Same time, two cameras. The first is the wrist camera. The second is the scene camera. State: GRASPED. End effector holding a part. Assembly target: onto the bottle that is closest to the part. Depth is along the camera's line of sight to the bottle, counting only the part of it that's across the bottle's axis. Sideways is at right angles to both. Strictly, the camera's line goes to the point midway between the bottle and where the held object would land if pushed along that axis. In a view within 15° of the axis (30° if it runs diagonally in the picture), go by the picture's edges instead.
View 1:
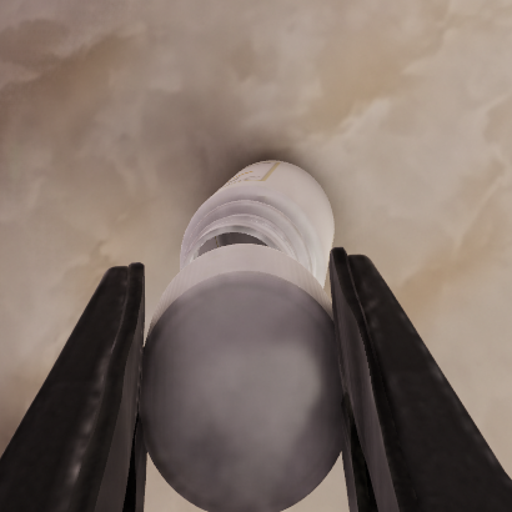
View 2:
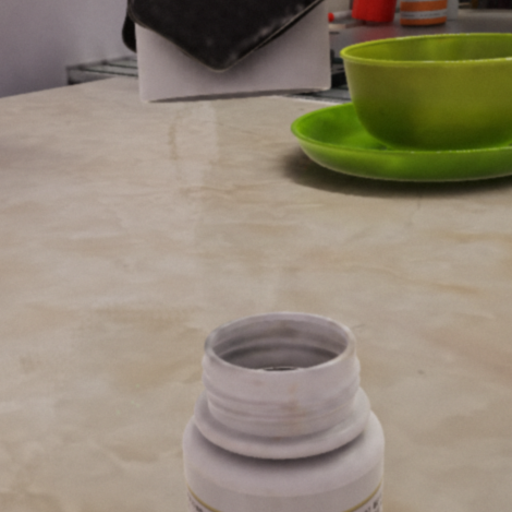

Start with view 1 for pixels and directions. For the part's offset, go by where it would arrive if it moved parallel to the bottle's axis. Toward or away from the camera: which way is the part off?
Toward the camera
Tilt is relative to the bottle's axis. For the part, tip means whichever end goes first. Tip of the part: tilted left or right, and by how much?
Left by 10°
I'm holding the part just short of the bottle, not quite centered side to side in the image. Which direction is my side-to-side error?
Rightward.
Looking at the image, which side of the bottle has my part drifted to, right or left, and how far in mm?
Right, 5.5 mm
